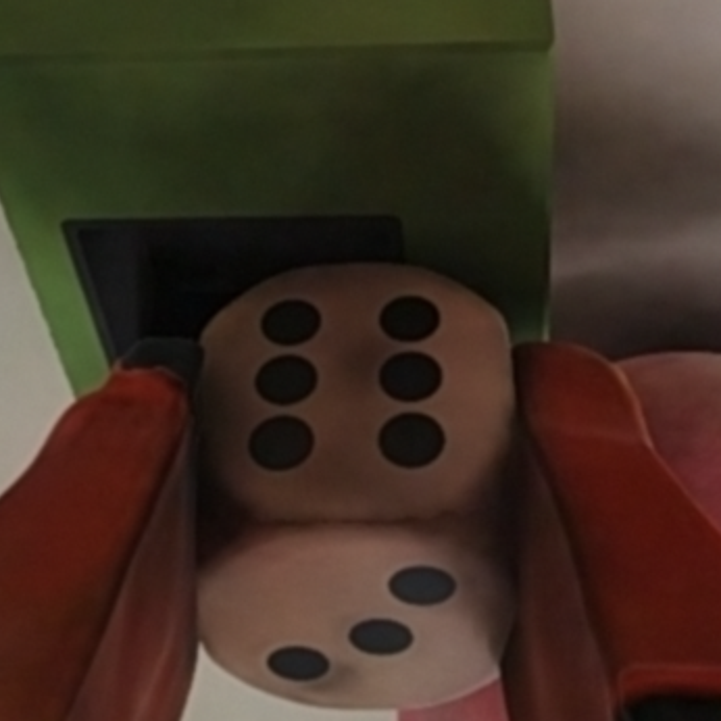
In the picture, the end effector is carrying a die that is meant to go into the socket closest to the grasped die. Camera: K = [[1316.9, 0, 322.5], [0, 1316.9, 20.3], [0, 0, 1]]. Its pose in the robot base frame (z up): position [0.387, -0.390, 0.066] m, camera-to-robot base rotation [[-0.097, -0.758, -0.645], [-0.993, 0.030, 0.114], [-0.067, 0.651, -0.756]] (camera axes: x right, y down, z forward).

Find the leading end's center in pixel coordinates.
[363, 361]
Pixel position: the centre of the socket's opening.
[251, 326]
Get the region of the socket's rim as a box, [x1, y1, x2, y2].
[74, 224, 406, 413]
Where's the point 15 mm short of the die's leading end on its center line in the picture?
[360, 494]
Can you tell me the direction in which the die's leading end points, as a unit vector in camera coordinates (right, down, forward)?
[0.04, -0.58, 0.81]
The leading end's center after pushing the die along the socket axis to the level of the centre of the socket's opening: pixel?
[364, 333]
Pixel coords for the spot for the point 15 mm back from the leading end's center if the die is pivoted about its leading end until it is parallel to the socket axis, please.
[356, 502]
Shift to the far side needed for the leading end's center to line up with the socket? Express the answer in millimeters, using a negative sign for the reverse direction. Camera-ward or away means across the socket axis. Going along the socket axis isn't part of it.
+0.7
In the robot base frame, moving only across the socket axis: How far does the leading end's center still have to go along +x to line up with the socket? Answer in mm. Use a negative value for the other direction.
+1.1
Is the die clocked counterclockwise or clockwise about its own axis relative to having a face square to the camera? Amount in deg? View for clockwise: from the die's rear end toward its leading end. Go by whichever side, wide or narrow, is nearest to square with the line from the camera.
5 degrees counterclockwise
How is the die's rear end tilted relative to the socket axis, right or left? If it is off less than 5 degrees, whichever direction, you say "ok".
ok
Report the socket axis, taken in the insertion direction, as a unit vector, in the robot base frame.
[0.00, 0.00, -1.00]
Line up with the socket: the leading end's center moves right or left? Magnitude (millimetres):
11.5 mm left
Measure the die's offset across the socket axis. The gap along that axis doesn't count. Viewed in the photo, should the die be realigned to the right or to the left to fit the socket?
Left
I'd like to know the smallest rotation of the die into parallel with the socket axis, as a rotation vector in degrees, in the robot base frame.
[-2, -5, 0]
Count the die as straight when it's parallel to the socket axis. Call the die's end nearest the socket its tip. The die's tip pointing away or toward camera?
away
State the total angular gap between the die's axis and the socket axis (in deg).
5
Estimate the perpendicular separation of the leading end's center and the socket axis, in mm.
11.5
